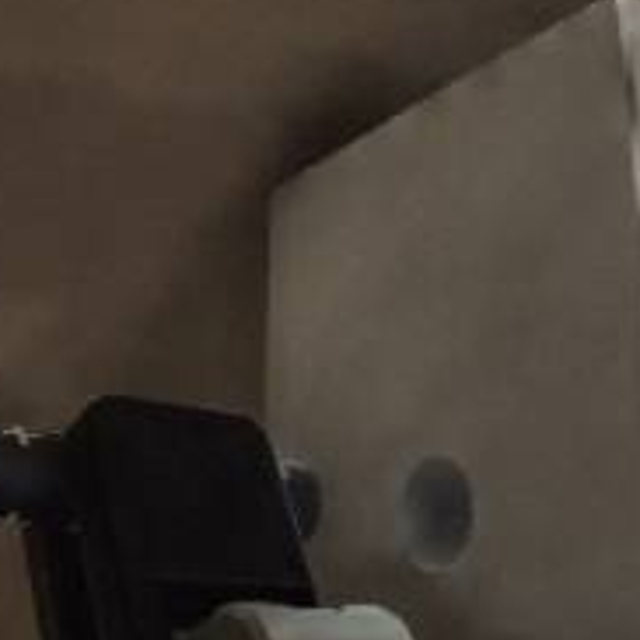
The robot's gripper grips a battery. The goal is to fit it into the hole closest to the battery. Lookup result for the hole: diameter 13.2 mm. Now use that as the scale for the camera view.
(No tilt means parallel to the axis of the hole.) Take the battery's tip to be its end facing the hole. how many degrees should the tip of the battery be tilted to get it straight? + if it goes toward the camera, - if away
+5°
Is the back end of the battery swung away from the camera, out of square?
No
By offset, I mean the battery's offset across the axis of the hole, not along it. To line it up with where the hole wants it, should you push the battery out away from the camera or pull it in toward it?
Pull in
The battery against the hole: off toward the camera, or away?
away
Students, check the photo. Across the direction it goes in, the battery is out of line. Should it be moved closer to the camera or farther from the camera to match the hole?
Closer
